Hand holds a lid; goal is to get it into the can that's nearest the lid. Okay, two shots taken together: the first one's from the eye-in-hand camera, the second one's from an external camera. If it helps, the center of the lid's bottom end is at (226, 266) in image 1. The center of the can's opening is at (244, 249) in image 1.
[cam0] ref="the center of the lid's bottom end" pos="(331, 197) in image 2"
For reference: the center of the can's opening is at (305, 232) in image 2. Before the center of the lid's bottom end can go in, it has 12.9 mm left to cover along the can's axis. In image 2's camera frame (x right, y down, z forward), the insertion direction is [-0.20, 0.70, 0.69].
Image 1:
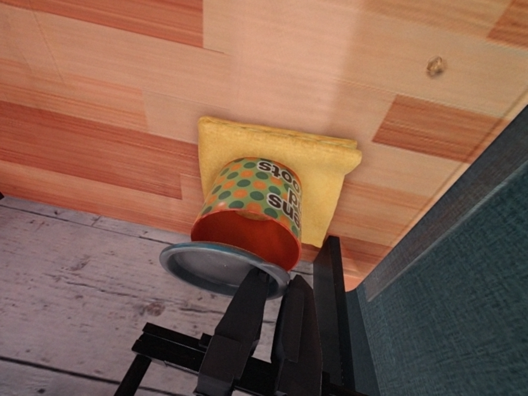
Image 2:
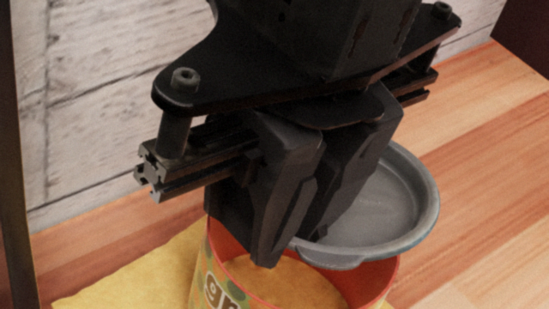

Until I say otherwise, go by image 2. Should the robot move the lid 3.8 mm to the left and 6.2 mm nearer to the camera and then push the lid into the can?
Not yet. Swing the lid's back end 7 deg to the right and 6 deg nearer to the camera, pivoting on its leading end. Then make that move, and slide it straight in.
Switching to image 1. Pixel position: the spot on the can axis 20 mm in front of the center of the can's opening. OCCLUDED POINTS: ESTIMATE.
(237, 281)
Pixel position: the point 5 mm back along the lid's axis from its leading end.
(223, 275)
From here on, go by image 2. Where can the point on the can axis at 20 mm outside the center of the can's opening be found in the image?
(320, 191)
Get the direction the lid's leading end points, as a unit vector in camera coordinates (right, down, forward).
[-0.11, 0.79, 0.60]
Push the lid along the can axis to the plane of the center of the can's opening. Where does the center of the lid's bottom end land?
(321, 223)
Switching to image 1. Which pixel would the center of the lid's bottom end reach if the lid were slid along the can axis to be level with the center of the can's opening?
(232, 246)
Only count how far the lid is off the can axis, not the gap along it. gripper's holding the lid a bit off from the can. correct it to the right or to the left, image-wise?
to the right
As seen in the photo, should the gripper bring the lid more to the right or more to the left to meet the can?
It should bring it more to the right.
